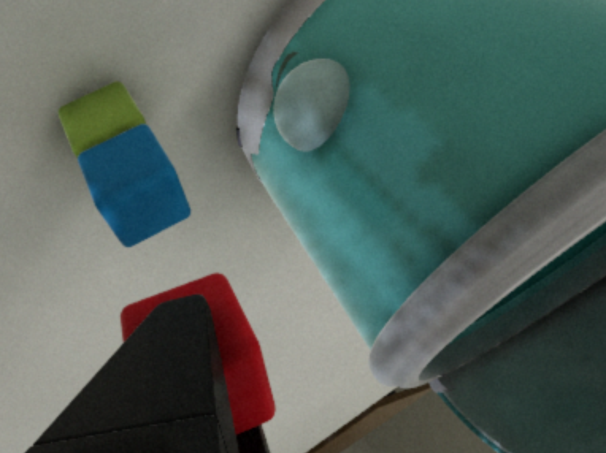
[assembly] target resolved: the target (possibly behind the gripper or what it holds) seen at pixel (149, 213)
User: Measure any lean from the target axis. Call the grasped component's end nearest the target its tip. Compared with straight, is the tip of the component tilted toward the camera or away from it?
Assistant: The tip is tilted 21° away from the camera.
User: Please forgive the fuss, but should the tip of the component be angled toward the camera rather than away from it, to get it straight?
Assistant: Yes
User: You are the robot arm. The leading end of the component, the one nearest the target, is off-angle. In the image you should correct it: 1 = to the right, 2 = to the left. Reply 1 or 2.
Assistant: 2
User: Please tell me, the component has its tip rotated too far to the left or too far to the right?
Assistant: Too far to the right.
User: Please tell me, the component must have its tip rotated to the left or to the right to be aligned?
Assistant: To the left.
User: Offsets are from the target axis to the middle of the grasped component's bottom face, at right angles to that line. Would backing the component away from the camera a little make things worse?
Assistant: No
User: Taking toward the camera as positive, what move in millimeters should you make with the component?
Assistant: -2.0 mm
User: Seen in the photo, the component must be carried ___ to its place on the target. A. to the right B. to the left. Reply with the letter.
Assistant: A
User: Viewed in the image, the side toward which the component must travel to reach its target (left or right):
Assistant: Right
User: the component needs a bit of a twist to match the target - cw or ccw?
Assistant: ccw
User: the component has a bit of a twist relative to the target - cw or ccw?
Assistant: cw
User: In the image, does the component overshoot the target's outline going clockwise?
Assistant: Yes.
